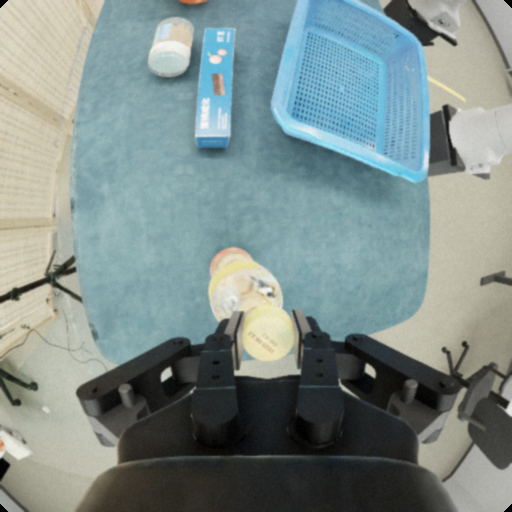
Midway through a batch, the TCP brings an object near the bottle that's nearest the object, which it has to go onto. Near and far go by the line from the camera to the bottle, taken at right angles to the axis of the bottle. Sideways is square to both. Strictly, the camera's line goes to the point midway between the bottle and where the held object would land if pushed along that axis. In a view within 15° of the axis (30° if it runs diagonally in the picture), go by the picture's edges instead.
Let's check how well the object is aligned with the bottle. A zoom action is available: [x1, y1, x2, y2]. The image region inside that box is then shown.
[200, 270, 310, 380]
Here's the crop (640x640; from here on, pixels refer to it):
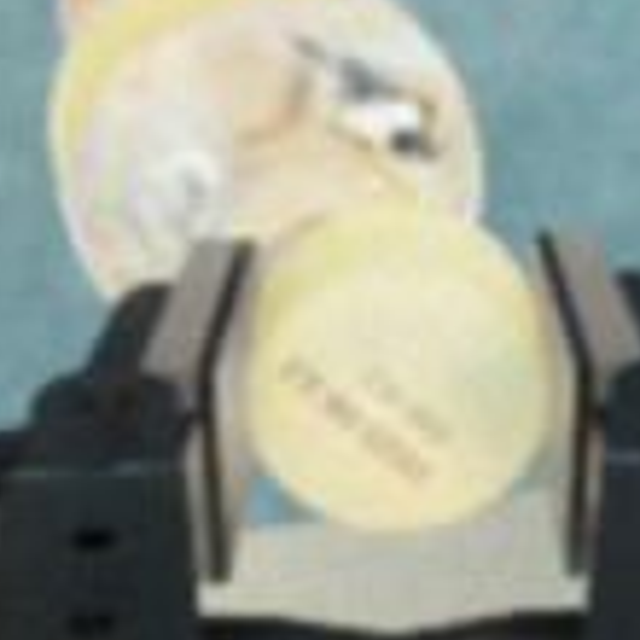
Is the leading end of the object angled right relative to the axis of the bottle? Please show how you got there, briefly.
Leading end at [395, 336]
10 mm back along its center line: [396, 378]
If it were straight, that would be at [417, 376]
The difference has a component of 20.0 px left
At about 9.89 px/mm, that's 20.0 / 9.89 = 2.0 mm
Its tail end leans asin(2.0 / 10) = 12° that way, so its leading end points right
So: yes
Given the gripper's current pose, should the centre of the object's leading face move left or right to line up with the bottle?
left
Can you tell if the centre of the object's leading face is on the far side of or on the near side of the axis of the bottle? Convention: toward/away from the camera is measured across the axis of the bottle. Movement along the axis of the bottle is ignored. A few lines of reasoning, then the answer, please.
Leading end at [395, 336], bottle at [326, 295]
Gap along the axis ≈ 25.0 mm
Pushed straight on, it lands at [351, 255]
Its miss has a component of 24.4 px to the near side
Scale that way ≈ 7.3 px/mm
Offset = 24.4 / 7.3 = 3.3 mm
So: near side
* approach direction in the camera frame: [-0.17, -0.13, 0.98]
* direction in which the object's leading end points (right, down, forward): [0.04, -0.15, 0.99]
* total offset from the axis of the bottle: 6.0 mm
